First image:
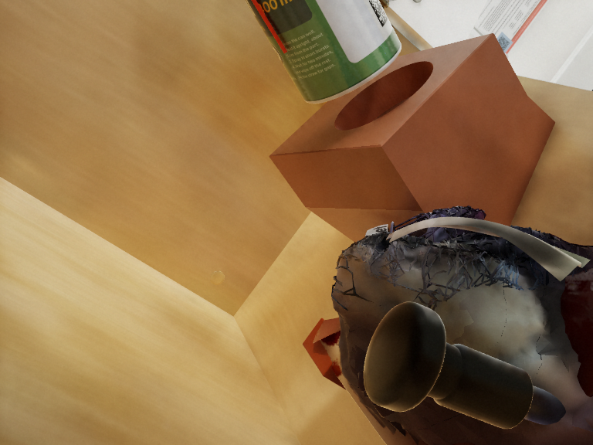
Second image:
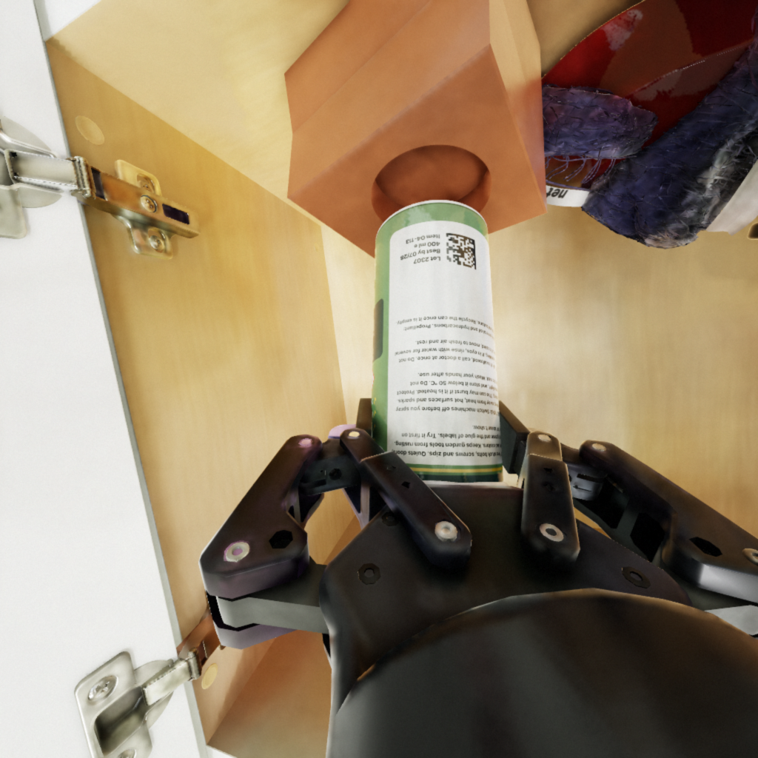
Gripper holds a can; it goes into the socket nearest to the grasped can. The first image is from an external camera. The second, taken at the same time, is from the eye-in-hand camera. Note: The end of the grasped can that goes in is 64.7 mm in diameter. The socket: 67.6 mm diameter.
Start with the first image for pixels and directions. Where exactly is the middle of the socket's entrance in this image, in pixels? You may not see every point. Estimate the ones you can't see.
[382, 95]
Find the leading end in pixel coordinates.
[353, 74]
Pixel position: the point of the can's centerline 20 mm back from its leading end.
[336, 44]
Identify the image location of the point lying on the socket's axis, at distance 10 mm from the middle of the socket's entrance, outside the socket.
[373, 81]
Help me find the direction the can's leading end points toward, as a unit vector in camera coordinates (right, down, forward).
[0.50, 0.77, 0.39]
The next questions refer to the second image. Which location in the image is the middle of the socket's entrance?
[429, 198]
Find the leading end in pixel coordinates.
[429, 240]
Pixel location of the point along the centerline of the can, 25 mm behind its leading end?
[430, 278]
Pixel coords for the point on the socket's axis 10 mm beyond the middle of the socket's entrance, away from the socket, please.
[429, 214]
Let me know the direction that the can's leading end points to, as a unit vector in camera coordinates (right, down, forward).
[0.02, -0.98, 0.20]
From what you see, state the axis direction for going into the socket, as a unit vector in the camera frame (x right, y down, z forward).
[0.03, -0.99, 0.14]
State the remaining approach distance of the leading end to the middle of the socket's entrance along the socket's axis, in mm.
20.9 mm
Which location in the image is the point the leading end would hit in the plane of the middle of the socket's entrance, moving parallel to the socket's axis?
[430, 208]
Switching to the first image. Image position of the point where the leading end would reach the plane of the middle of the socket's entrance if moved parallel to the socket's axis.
[371, 103]
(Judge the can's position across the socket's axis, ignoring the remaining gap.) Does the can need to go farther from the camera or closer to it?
Farther from the camera, by 1.2 mm.
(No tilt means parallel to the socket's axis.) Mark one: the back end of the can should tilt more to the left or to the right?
left
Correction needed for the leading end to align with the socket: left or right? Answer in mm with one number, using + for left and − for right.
-8.0
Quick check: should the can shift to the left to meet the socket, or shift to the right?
It should shift to the right.
